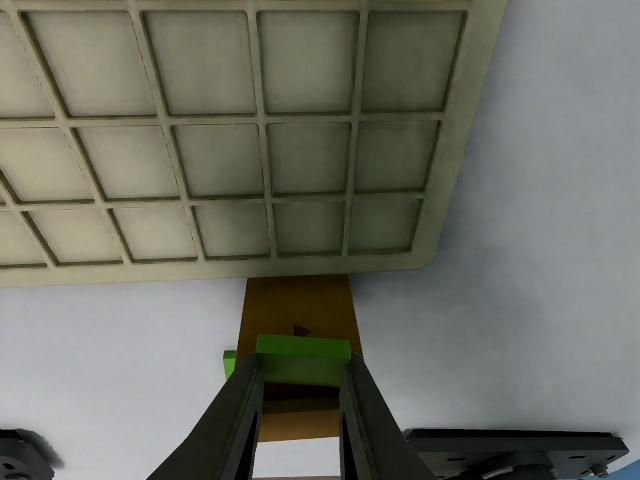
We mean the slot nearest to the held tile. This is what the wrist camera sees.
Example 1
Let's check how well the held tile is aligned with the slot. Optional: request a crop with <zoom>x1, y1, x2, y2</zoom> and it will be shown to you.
<zoom>170, 230, 360, 420</zoom>
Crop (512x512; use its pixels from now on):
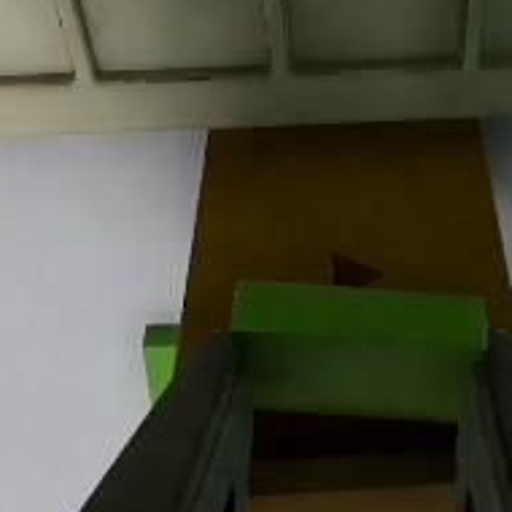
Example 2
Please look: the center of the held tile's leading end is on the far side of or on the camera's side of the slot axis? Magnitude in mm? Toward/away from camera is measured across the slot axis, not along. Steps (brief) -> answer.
Leading end at (356, 393), slot at (352, 412)
Gap along the axis ≈ 4.5 mm
Pushed straight in, it lands at (357, 413)
Its miss has a component of 1.4 px towards the camera
Scale that way ≈ 7.72 px/mm
Offset = 1.4 / 7.72 = 0.2 mm
Final answer: 0.2 mm to the camera's side
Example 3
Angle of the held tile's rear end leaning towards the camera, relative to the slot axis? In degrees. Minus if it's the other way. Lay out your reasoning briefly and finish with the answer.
If it were straight, the held tile would be seen about 30° from end-on
It's seen about 17° from end-on
Its rear end leans 30 - 17 = 13° towards the camera, so its leading end points away from the camera
Final answer: +13
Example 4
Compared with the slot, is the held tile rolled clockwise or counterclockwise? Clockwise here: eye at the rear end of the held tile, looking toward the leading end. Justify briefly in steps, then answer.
Across its leading end, its midline runs from (251, 386) to (459, 400)
Matched to the slot, that would run from (250, 398) to (459, 388)
So it's rolled about 6° clockwise
Final answer: Clockwise
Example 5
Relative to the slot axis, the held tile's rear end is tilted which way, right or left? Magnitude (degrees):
2 degrees right
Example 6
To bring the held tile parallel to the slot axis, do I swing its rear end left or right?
Left
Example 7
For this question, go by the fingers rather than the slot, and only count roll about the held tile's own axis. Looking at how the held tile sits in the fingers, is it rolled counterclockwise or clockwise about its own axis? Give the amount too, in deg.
2 degrees clockwise
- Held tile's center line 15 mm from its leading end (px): (358, 348)
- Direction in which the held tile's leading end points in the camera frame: [-0.06, 0.63, 0.77]
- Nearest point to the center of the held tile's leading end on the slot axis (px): (350, 392)
